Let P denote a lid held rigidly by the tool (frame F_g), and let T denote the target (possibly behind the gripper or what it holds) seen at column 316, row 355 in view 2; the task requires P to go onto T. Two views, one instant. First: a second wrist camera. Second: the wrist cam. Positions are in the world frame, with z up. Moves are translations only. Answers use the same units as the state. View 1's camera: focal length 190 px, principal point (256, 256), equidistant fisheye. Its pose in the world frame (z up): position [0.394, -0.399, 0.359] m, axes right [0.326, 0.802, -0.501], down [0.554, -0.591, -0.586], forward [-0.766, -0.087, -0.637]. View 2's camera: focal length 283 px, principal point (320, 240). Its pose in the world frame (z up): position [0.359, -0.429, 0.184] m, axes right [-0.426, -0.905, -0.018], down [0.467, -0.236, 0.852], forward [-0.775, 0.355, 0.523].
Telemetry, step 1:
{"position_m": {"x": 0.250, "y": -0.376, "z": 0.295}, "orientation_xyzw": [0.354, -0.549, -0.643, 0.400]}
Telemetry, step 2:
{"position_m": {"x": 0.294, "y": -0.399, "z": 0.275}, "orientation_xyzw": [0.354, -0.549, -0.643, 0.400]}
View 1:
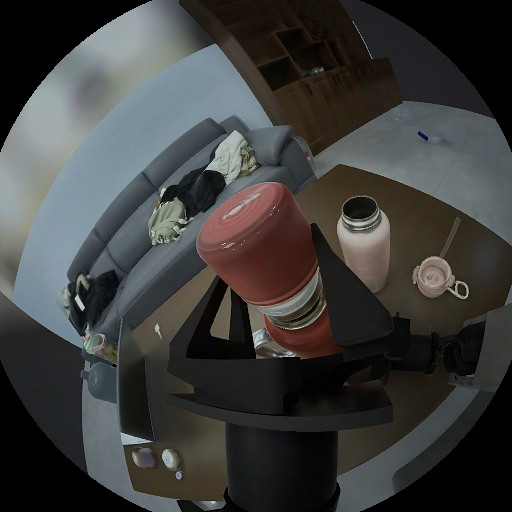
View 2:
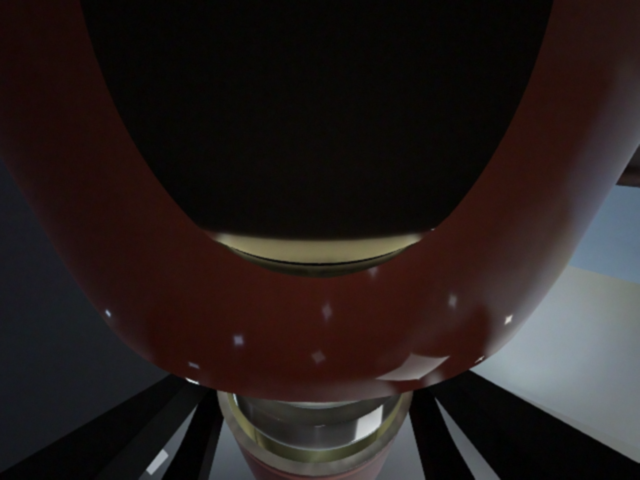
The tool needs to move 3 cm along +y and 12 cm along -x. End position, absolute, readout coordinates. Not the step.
{"x": 0.174, "y": -0.369, "z": 0.275}
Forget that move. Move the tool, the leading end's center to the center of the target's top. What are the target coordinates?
{"x": 0.300, "y": -0.402, "z": 0.266}
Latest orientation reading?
[0.354, -0.549, -0.643, 0.400]
